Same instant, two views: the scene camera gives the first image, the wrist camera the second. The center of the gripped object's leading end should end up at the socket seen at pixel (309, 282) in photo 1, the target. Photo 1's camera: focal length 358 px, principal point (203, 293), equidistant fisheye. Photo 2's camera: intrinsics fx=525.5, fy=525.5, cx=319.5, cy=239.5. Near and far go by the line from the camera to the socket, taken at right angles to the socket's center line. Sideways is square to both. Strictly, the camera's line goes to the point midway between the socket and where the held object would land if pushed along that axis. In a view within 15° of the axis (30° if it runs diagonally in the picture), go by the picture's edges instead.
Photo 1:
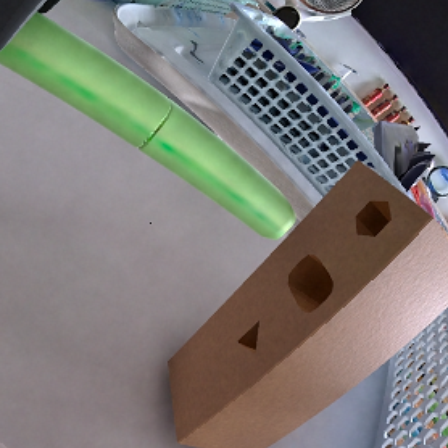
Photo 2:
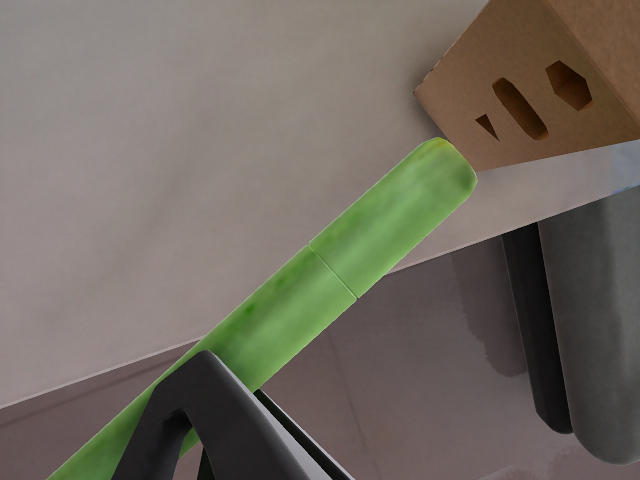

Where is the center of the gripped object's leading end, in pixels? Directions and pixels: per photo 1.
(279, 219)
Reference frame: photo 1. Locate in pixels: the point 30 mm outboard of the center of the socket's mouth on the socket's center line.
(227, 228)
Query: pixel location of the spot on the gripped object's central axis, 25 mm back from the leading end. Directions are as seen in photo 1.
(201, 156)
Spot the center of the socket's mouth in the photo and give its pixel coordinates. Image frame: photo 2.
(519, 109)
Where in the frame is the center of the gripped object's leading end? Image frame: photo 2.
(458, 157)
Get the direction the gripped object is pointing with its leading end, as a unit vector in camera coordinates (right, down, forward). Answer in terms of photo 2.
[0.74, -0.67, 0.01]
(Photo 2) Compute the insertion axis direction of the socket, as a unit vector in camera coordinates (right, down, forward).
[0.77, -0.63, -0.05]
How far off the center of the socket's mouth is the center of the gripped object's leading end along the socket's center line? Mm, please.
20.5 mm
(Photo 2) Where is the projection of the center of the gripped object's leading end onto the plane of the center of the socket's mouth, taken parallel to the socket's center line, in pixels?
(531, 98)
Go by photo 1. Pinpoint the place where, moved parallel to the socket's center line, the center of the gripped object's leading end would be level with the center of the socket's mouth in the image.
(329, 258)
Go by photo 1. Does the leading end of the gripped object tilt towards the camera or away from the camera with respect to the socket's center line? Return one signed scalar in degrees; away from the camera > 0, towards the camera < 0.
3
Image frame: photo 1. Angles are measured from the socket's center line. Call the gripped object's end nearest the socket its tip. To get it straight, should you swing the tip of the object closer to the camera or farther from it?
closer
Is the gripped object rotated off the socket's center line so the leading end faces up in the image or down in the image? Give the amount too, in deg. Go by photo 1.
3 degrees down
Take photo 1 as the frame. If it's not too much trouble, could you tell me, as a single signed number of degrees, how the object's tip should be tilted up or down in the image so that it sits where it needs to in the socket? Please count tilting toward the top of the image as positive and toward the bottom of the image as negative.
+3°
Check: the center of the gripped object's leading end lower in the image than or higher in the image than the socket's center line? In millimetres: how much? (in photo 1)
8.7 mm higher
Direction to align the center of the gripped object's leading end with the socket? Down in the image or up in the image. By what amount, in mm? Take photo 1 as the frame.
8.7 mm down
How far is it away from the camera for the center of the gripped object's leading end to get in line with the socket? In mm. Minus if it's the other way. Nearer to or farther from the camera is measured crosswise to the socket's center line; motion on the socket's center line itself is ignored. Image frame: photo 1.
0.9
